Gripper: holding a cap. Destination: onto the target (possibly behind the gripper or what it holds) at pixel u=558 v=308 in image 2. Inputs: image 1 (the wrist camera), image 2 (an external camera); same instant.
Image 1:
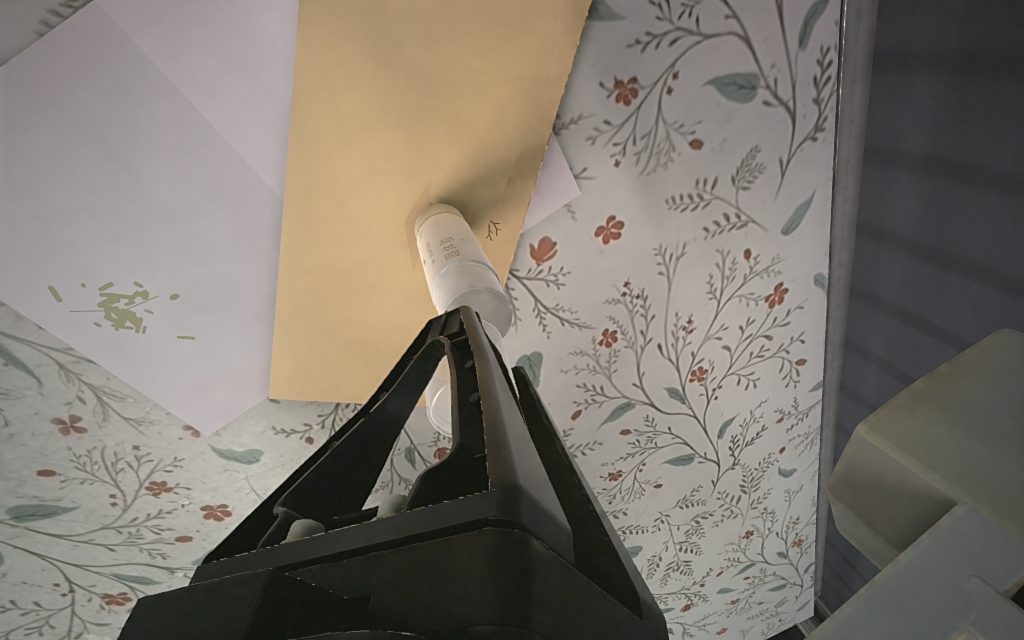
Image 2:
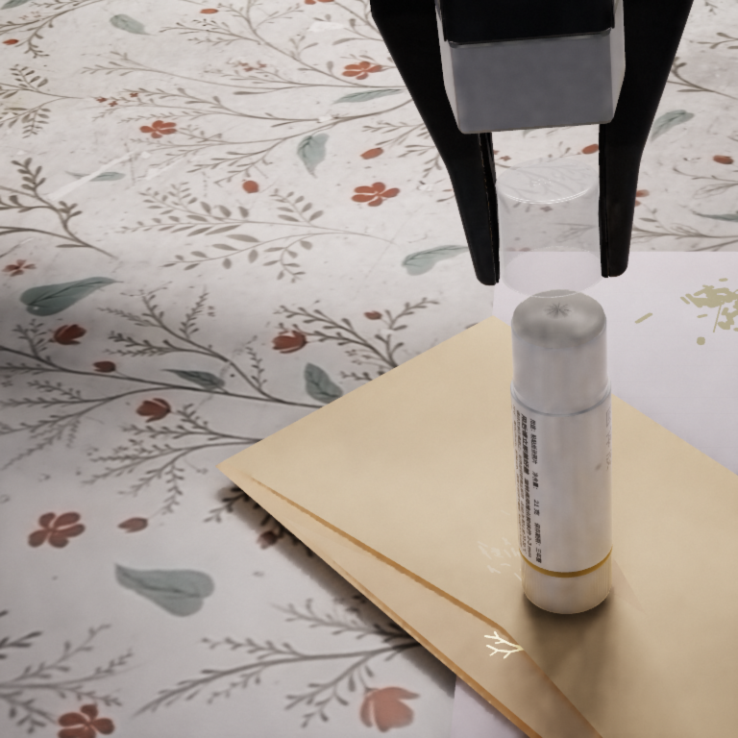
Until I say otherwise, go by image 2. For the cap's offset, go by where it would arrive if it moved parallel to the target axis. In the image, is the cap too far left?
Yes
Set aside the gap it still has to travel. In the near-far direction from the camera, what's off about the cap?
It's too far from the camera.
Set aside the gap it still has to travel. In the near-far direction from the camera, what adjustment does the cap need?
Move it nearer the camera.
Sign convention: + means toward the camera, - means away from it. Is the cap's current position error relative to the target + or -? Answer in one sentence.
The error is -.
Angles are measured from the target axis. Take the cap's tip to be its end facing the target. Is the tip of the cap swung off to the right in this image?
Yes.
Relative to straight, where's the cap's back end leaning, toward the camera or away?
It's leaning away from the camera.
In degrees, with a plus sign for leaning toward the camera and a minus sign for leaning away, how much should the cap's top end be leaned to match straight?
+5°
